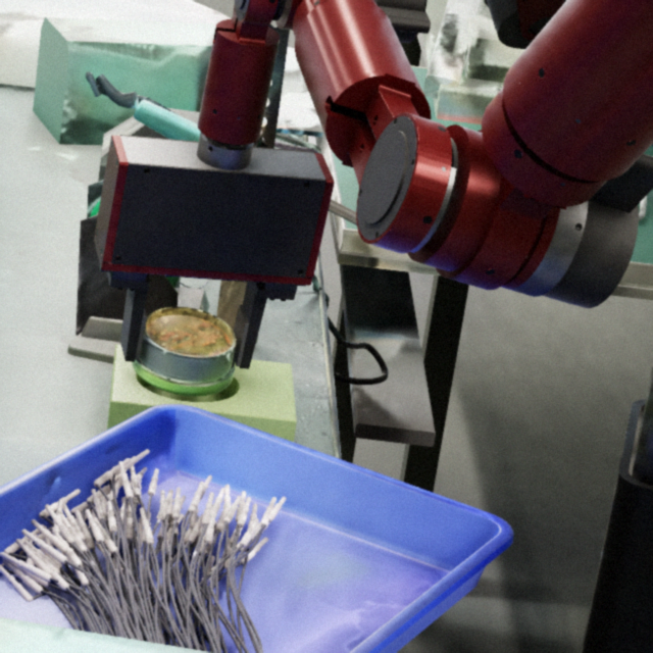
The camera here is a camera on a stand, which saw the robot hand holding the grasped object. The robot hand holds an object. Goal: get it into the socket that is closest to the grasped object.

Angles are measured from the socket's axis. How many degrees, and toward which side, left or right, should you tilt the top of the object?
4 degrees, left

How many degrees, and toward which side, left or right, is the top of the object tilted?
4 degrees, right

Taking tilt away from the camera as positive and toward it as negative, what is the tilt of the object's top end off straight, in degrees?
-10°

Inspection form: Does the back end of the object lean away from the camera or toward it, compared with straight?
The back end leans 10° toward the camera.

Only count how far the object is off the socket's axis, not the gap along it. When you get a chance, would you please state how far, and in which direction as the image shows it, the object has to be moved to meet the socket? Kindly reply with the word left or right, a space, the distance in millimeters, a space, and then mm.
right 5.1 mm

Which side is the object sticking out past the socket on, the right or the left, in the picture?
left

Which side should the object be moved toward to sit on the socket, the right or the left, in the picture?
right

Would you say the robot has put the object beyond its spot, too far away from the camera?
Yes

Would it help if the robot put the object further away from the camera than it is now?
No

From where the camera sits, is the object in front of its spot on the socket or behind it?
behind
